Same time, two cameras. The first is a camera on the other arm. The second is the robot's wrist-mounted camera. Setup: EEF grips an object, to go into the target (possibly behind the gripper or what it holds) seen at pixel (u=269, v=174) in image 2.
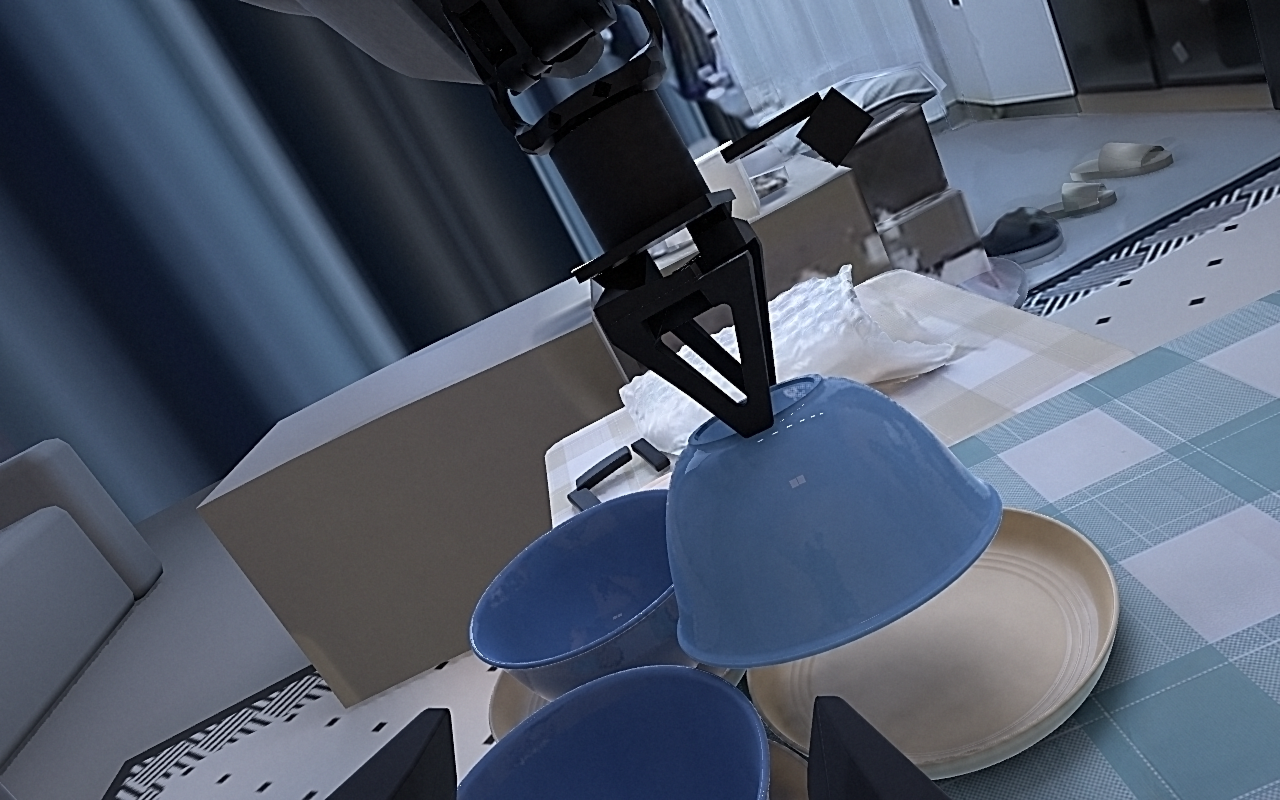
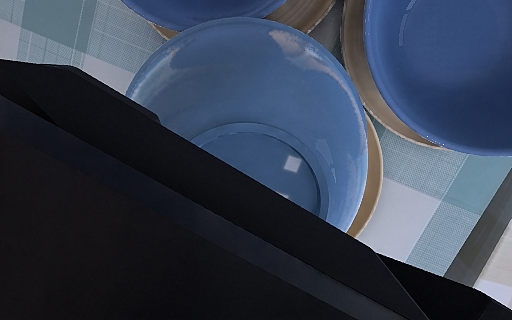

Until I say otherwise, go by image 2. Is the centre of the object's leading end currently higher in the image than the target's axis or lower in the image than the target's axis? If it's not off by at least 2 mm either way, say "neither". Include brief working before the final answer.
Leading end at (244, 152), target at (269, 174)
Gap along the axis ≈ 67.0 mm
Pushed straight in, it lands at (257, 137)
Its miss has a component of 37.4 px toward the top of the picture
Scale that way ≈ 1.08 px/mm
Offset = 37.4 / 1.08 = 34.6 mm
=> higher

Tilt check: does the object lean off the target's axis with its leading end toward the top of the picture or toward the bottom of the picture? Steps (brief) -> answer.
Leading end at (244, 152)
30 mm back along its center line: (244, 165)
If it were straight, that would be at (234, 162)
The difference has a component of 2.8 px toward the bottom of the picture
At about 1.63 px/mm, that's 2.8 / 1.63 = 1.7 mm
Its back end leans asin(1.7 / 30) = 3° that way, so its leading end points toward the top of the picture
=> up

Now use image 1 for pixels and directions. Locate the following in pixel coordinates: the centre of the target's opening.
(915, 617)

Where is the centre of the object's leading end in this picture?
(832, 563)

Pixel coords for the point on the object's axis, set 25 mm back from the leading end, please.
(810, 520)

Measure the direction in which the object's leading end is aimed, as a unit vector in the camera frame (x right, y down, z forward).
[0.46, 0.88, 0.12]

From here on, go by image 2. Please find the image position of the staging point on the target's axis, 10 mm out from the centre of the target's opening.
(268, 177)

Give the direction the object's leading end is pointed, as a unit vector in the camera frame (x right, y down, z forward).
[-0.04, -0.28, 0.96]

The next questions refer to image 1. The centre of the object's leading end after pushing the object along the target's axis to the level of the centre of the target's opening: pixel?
(880, 664)

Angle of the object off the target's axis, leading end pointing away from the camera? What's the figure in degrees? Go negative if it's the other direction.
-11

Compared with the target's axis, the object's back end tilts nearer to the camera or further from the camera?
further

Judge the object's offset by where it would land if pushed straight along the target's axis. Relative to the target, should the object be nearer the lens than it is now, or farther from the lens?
Farther

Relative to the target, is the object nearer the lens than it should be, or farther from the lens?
Nearer
